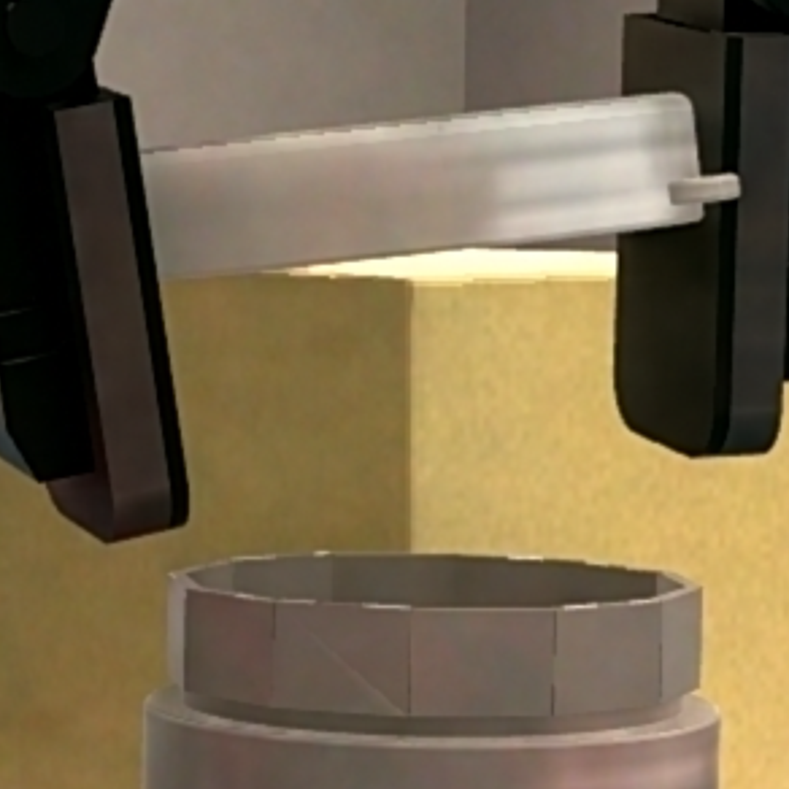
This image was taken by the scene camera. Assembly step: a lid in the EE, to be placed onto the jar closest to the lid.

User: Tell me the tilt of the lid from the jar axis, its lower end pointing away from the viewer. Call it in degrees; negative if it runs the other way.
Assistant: -1
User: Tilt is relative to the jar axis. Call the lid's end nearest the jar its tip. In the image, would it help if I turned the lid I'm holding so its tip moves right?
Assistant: No
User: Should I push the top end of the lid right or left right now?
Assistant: Right
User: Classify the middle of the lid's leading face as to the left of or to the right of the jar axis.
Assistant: Left
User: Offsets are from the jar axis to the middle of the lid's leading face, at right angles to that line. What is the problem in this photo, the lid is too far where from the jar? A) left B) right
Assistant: A
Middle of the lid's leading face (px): [401, 251]
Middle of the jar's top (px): [432, 578]
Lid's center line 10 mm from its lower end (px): [389, 135]
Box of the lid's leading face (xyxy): [99, 218, 703, 284]
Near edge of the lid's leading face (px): [399, 257]
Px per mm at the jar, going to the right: 11.5
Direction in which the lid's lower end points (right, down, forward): [0.11, 0.99, 0.03]
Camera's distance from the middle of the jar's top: 40.3 cm
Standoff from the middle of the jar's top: 28.4 mm
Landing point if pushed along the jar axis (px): [395, 579]
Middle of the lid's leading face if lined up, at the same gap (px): [439, 251]
